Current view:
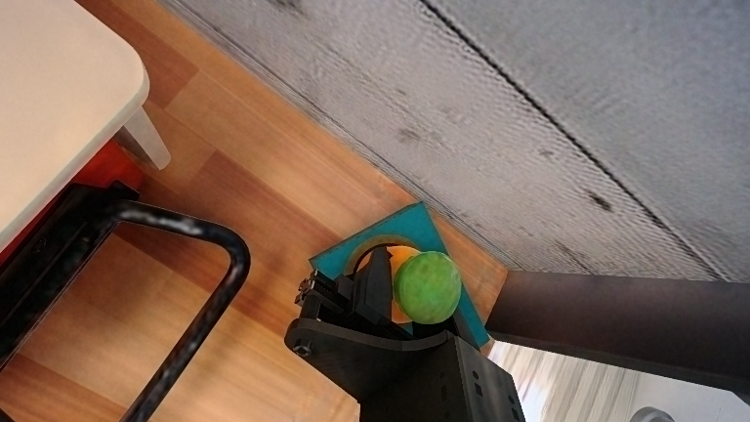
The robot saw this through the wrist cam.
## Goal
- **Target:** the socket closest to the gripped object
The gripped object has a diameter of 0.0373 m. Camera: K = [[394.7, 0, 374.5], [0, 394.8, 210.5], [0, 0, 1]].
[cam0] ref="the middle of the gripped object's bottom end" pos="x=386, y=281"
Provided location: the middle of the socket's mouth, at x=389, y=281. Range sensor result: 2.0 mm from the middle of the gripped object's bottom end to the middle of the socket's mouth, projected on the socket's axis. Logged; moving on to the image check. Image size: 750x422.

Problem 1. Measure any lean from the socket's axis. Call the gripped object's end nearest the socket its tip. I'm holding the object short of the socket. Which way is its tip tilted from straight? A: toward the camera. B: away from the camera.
A
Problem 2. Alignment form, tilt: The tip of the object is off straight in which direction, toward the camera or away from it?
The tip is off straight by 6° toward the camera.
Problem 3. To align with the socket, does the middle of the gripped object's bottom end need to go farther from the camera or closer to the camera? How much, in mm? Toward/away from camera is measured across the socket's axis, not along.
2.3 mm farther
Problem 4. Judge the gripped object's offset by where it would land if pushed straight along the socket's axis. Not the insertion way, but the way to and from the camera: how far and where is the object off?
2.3 mm too close to the camera
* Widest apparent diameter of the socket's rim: 79 px
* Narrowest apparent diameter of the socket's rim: 72 px
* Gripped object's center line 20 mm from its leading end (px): x=406, y=284
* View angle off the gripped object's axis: 29°
